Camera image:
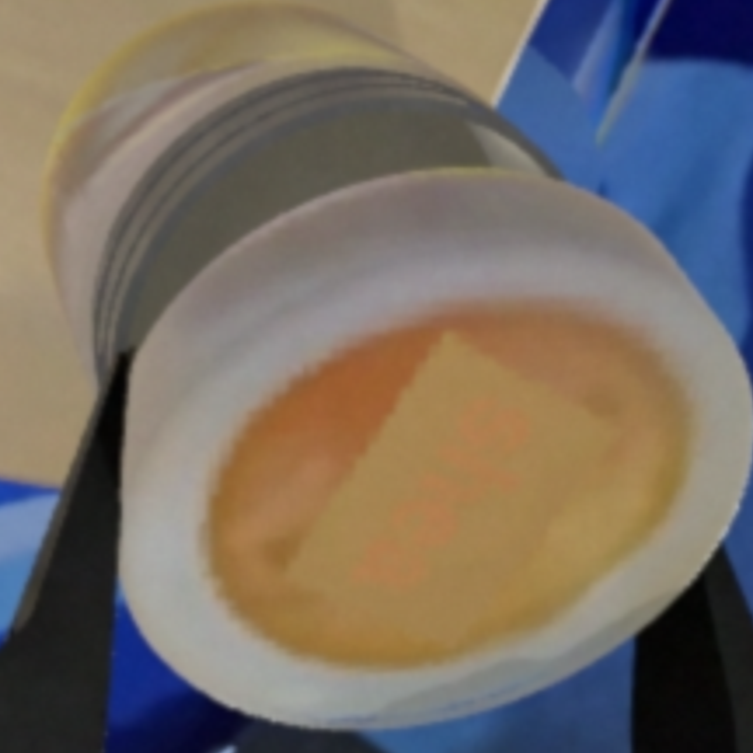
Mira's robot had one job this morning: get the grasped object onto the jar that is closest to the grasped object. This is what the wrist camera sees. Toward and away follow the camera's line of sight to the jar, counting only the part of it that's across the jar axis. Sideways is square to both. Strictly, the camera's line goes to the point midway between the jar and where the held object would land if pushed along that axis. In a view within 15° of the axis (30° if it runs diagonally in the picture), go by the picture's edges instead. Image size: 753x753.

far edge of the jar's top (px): (496, 493)
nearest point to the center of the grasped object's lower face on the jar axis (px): (407, 383)
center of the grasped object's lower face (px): (424, 427)
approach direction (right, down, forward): [-0.43, -0.37, 0.82]
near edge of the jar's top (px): (222, 157)
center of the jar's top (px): (376, 346)
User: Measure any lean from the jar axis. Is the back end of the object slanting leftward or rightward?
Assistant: It slants leftward.
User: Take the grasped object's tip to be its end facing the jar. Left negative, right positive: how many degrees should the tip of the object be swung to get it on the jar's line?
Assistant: -14°
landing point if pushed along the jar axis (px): (394, 389)
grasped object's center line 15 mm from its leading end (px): (457, 520)
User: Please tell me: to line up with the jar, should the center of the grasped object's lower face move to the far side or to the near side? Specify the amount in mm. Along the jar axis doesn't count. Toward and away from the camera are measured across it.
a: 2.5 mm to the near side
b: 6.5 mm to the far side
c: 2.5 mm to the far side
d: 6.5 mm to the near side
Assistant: d
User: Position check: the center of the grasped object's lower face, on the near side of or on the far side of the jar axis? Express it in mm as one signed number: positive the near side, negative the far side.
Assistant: -6.5
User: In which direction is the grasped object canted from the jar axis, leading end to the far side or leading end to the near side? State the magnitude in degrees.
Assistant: near side, 3 degrees
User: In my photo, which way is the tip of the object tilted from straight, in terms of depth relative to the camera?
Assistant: Toward the camera
